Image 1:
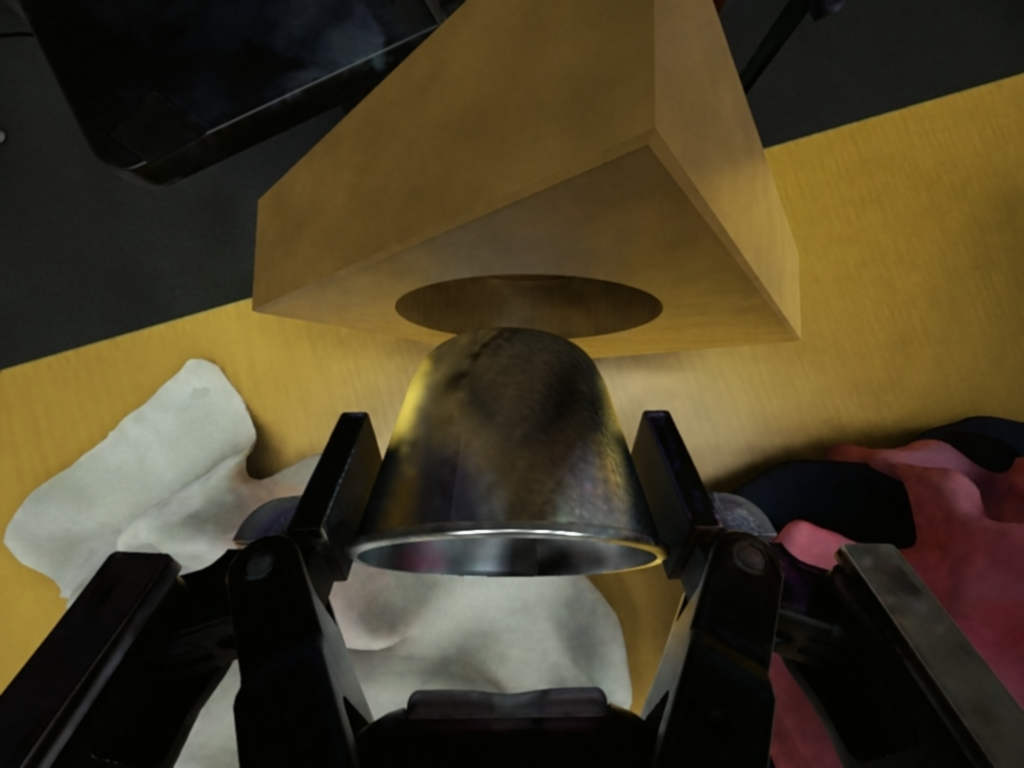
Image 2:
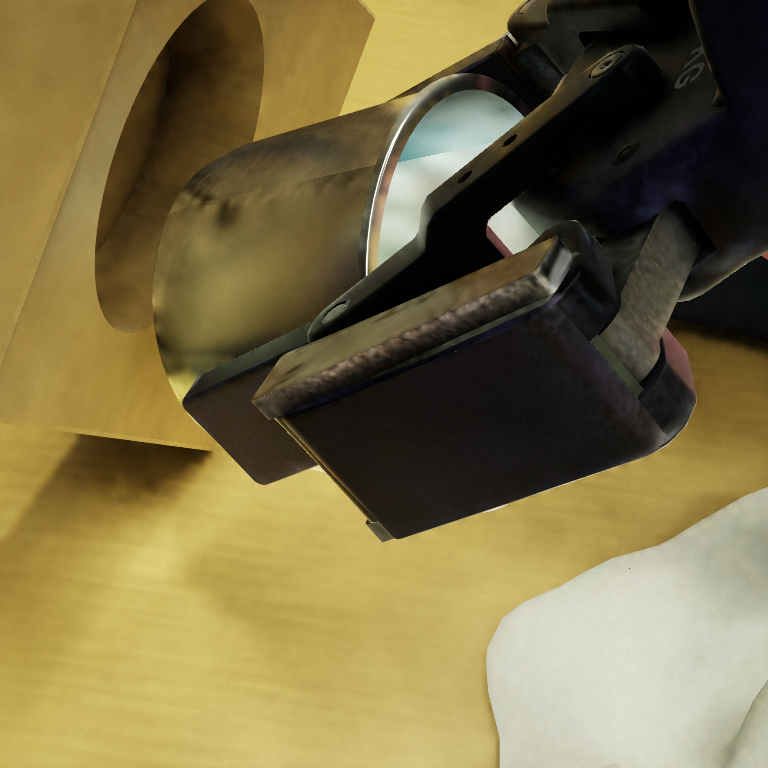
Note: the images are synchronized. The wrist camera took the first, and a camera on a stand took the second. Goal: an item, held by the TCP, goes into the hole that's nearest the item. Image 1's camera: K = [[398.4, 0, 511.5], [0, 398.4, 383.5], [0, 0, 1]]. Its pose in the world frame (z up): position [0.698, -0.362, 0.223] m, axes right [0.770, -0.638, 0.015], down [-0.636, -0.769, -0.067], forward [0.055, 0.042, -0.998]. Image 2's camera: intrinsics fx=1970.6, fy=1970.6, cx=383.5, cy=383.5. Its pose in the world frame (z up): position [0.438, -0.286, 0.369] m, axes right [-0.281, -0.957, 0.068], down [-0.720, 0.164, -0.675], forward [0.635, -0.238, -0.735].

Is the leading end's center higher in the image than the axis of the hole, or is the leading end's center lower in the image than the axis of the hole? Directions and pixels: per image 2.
Lower
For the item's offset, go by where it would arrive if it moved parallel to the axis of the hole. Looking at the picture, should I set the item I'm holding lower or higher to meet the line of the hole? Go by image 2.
higher
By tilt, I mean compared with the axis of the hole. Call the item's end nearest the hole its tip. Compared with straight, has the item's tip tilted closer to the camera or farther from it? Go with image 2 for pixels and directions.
Farther from the camera.
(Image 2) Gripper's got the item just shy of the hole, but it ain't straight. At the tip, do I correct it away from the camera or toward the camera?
Toward
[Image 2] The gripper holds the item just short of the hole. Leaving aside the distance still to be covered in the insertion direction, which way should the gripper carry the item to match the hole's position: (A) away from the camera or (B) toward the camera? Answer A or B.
B
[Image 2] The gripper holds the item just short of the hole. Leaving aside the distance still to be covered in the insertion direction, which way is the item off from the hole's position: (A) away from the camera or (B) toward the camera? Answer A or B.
A
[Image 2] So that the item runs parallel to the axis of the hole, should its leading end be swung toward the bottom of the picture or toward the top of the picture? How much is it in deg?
18° up
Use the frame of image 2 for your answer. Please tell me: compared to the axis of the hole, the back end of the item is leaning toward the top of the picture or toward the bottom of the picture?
Up
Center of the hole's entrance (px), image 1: (527, 317)
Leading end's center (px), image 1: (508, 378)
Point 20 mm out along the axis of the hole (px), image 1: (526, 392)
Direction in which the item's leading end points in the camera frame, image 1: [0.00, -0.86, 0.51]
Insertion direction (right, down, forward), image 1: [0.02, -1.00, 0.07]
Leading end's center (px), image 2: (238, 301)
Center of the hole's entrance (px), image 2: (184, 165)
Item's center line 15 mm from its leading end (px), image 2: (300, 299)
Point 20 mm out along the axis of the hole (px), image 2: (278, 199)
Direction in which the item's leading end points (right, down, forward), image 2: [-0.84, 0.00, 0.53]
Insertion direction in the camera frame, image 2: [-0.91, -0.34, 0.23]
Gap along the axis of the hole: 0.0143 m
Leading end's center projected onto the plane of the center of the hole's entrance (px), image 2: (174, 277)
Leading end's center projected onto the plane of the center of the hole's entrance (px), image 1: (509, 335)
